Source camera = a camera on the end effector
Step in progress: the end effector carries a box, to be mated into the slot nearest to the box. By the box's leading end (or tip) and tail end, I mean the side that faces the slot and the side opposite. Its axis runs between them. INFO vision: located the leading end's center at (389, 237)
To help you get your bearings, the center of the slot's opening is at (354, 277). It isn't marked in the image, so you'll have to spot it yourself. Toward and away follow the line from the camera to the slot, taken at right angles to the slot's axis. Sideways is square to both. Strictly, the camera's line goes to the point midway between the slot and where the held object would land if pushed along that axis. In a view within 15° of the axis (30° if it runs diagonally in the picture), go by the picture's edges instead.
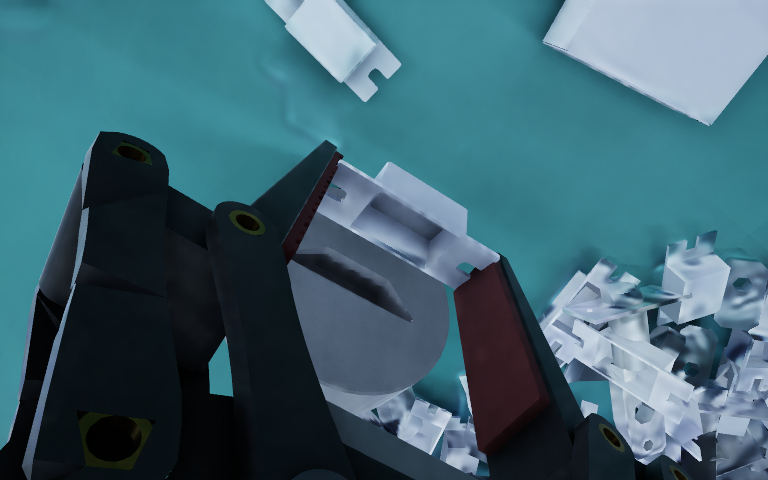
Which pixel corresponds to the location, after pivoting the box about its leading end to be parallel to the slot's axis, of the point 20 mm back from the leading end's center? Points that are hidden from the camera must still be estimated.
(420, 204)

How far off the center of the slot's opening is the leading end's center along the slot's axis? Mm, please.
36.3 mm

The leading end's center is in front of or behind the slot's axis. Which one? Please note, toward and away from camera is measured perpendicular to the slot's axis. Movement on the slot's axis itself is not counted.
In front

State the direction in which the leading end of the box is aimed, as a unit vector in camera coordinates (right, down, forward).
[-0.49, 0.54, 0.68]

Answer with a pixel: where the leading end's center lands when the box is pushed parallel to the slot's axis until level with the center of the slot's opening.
(345, 285)

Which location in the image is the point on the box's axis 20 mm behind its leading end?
(419, 204)
